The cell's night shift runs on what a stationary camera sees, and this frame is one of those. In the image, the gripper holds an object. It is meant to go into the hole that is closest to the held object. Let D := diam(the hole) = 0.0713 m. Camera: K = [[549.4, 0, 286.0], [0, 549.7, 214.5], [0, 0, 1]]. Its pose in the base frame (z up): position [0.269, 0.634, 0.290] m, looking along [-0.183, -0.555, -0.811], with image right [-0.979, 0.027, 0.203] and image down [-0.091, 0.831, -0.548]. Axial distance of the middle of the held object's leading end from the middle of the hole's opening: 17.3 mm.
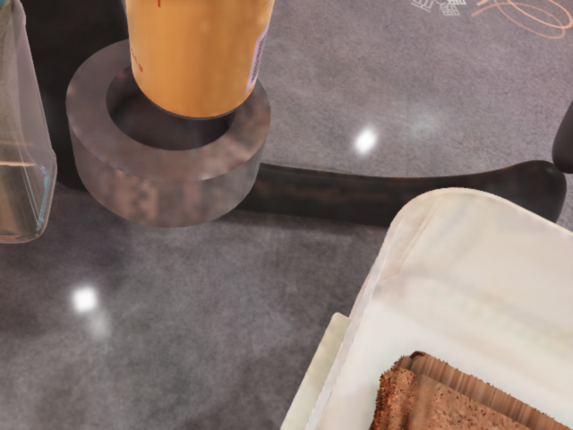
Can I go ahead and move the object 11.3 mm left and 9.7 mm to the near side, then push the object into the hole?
Not yet. Tilt the object's top 10° to the far side, pivoting on its leading end. Then make that move, and guide it straight in.
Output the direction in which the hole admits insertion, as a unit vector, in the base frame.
[0.00, 0.00, -1.00]
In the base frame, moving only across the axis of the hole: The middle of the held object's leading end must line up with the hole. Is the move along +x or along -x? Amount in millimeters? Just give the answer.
11.0 mm +x
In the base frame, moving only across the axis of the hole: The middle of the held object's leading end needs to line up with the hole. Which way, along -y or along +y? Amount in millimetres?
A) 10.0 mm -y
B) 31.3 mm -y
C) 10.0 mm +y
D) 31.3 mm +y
C
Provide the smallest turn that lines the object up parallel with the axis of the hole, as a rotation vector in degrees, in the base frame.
[10, -1, 0]
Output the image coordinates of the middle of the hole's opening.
(172, 101)
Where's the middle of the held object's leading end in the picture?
(195, 68)
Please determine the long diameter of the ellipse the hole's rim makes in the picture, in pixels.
130
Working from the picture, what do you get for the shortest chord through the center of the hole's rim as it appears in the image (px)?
92
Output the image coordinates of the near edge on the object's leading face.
(192, 120)
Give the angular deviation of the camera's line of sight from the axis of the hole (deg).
45
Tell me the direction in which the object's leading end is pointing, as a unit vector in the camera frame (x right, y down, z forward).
[-0.19, 0.40, 0.90]
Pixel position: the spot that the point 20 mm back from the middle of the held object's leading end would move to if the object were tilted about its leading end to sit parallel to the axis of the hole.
(198, 38)
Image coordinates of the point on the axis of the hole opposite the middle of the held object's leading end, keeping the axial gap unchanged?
(173, 78)
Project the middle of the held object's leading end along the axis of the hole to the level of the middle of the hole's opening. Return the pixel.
(193, 91)
